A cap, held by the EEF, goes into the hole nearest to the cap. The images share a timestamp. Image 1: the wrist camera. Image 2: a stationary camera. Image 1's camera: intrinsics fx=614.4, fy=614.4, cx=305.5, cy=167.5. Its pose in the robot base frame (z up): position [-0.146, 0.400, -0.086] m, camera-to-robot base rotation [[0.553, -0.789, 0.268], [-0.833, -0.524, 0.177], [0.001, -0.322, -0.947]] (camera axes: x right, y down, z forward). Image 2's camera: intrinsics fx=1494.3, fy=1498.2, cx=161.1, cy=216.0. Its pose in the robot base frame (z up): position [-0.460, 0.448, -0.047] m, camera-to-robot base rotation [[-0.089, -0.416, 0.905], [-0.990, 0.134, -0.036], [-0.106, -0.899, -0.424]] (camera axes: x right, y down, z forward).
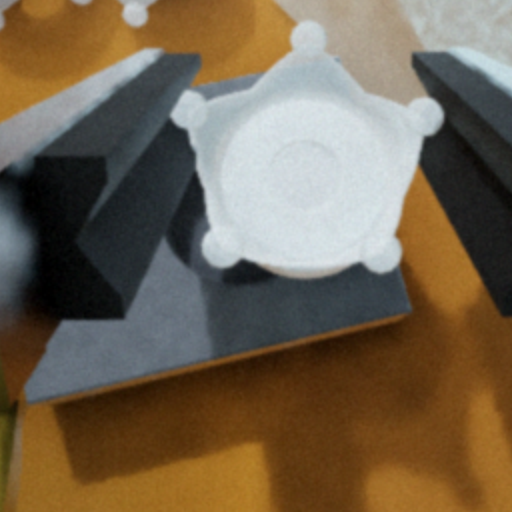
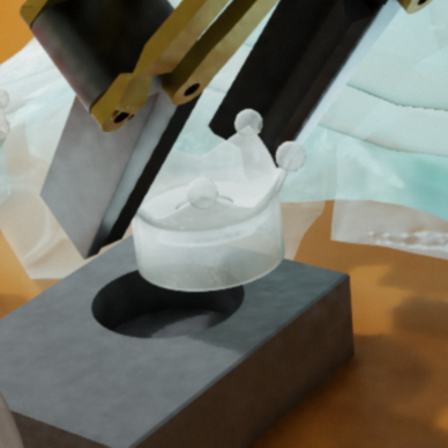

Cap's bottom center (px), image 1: (305, 195)
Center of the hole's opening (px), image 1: (241, 202)
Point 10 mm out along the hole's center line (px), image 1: (236, 190)
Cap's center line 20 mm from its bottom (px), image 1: (305, 164)
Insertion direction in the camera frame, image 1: [0.00, 0.32, 0.95]
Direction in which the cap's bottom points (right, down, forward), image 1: [0.00, 0.35, 0.94]
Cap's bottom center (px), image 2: (211, 257)
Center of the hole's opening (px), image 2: (167, 299)
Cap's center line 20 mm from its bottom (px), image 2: (202, 187)
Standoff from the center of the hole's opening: 6 mm
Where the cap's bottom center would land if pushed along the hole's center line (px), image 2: (213, 277)
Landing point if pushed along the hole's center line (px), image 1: (305, 202)
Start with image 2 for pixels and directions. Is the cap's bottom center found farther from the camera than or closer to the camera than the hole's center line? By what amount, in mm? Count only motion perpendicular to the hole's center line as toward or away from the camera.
9 mm farther
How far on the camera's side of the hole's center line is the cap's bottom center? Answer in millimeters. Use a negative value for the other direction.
-9
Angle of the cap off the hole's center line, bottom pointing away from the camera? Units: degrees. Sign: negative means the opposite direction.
-1
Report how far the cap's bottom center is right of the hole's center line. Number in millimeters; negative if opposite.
12
